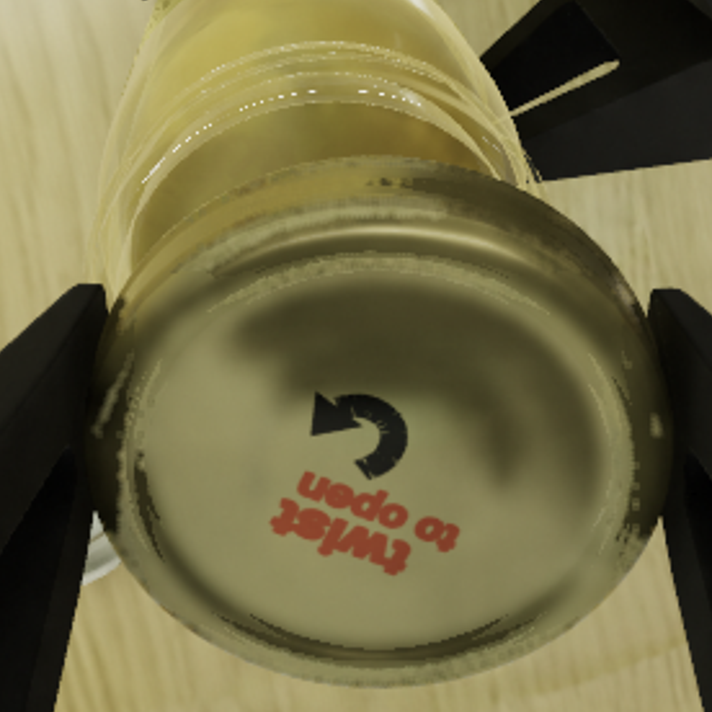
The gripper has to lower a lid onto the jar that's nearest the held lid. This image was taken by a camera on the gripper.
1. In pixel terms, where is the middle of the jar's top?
(330, 310)
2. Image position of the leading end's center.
(376, 404)
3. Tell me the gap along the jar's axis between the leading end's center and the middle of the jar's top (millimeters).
7.0
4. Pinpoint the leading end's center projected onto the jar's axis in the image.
(335, 349)
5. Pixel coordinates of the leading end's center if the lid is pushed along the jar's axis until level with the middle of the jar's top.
(368, 363)
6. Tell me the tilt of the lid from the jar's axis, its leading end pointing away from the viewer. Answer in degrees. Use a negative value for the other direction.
-6
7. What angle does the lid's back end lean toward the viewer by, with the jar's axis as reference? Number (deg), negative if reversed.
-6
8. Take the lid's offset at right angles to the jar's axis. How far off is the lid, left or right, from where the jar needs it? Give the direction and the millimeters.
3.1 mm right
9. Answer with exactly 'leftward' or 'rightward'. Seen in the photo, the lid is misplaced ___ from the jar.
rightward
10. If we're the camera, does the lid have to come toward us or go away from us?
toward us
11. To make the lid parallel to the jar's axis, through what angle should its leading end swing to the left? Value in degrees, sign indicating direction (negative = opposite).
7
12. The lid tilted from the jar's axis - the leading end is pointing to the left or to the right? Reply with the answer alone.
Right
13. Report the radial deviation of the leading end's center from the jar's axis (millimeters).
7.5
